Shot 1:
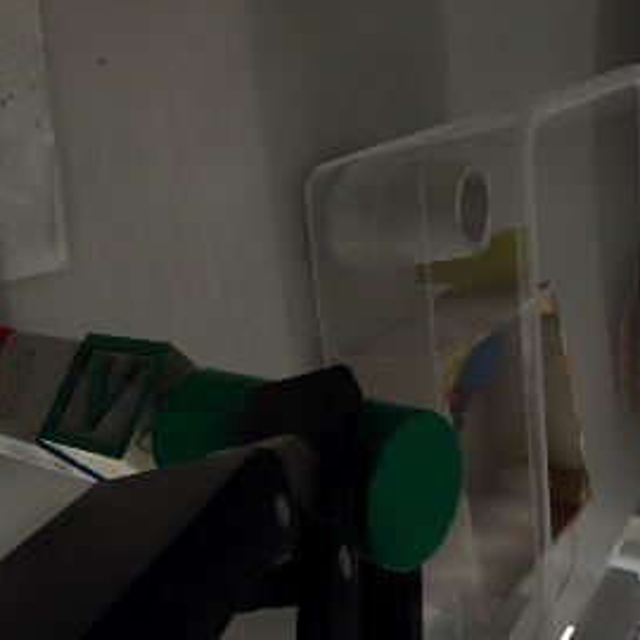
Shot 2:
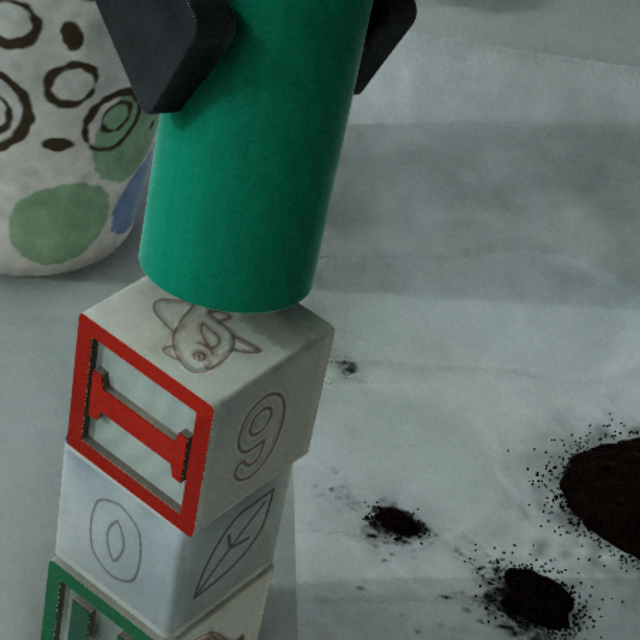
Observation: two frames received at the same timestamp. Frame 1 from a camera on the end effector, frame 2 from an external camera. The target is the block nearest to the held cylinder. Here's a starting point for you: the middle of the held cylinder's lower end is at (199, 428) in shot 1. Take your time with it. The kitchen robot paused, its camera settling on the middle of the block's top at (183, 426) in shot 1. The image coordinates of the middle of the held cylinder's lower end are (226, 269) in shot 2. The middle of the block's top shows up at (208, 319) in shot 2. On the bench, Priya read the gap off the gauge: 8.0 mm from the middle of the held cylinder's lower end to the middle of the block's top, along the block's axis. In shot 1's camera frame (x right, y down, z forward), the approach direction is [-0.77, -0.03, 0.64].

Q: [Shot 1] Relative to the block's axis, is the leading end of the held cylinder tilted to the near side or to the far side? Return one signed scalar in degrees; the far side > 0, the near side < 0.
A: 10

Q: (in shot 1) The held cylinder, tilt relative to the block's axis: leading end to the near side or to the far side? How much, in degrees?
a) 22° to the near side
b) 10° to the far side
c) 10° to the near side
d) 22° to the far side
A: b

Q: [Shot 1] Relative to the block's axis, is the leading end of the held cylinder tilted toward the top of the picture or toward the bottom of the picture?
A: up

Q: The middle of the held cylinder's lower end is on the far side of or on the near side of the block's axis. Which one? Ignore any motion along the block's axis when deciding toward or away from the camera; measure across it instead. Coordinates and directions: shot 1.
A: near side

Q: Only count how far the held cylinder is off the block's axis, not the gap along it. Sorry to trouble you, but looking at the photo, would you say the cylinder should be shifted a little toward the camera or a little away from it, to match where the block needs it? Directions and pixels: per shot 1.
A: away

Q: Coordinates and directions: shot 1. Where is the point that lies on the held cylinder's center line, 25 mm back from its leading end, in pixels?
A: (275, 452)

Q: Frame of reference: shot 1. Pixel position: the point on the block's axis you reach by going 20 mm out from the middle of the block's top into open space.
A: (249, 440)

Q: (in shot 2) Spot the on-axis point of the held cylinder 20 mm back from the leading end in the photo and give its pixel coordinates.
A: (244, 156)

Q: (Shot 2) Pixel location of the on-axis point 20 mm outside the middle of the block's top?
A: (224, 220)

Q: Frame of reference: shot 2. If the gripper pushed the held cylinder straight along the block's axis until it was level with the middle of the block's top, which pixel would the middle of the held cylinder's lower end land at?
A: (219, 308)

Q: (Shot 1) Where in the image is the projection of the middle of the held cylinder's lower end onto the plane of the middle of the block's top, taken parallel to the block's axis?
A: (174, 423)

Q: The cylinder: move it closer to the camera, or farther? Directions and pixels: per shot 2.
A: Closer
